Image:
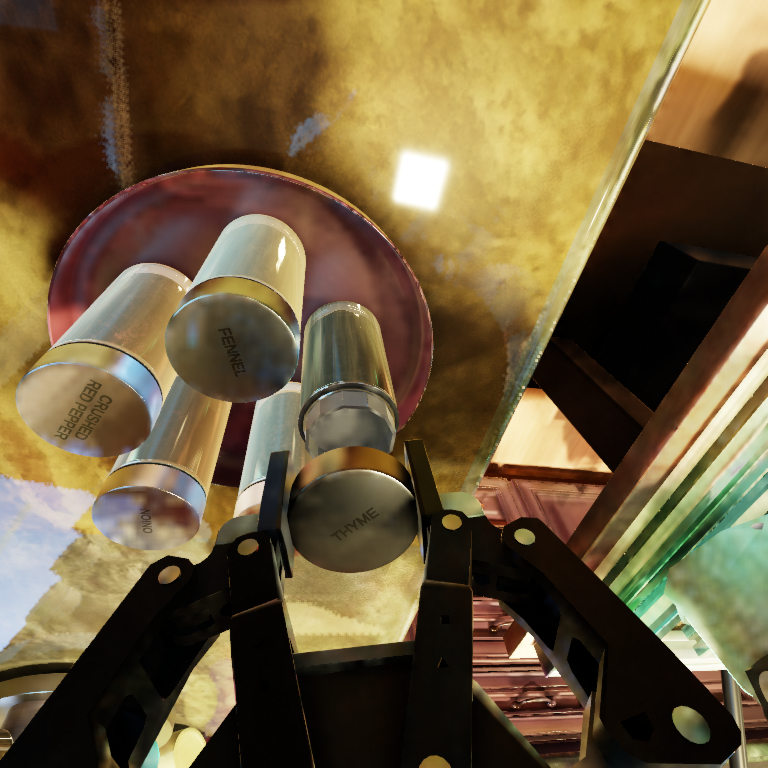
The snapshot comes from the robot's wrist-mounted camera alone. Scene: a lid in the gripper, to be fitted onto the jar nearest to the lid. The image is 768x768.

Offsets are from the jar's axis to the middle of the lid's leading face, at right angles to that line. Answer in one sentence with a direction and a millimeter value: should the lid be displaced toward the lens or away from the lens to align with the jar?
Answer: It should be displaced 2.5 mm away from the lens.
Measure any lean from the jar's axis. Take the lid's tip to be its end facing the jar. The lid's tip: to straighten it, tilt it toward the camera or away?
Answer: Toward, by 11°.
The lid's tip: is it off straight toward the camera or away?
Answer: Away, by 11°.
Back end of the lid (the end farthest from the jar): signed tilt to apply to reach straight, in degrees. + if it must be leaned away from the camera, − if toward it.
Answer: 11°
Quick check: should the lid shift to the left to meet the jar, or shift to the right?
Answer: It should shift to the right.
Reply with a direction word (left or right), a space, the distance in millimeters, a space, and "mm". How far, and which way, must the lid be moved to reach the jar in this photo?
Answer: right 0.6 mm
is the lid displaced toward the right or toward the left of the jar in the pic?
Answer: toward the left
